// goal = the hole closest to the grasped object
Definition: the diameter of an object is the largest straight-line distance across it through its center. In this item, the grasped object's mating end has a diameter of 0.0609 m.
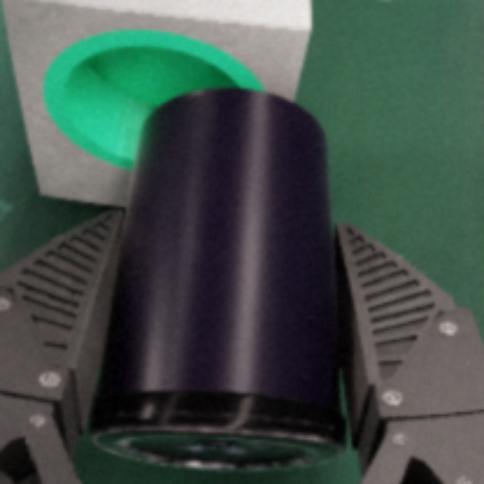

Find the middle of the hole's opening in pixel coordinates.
(155, 112)
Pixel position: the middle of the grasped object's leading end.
(233, 146)
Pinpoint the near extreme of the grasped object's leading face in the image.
(244, 87)
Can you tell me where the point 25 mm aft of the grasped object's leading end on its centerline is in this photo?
(229, 213)
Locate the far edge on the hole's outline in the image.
(153, 164)
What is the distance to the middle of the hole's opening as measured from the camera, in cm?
23.2 cm
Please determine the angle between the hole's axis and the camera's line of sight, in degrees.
52 deg
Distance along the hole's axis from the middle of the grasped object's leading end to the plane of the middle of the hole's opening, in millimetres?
12.7 mm
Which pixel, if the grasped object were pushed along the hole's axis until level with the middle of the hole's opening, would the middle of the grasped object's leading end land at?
(234, 116)
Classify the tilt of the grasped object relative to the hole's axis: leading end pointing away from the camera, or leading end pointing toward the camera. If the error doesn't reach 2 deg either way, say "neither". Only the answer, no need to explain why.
neither
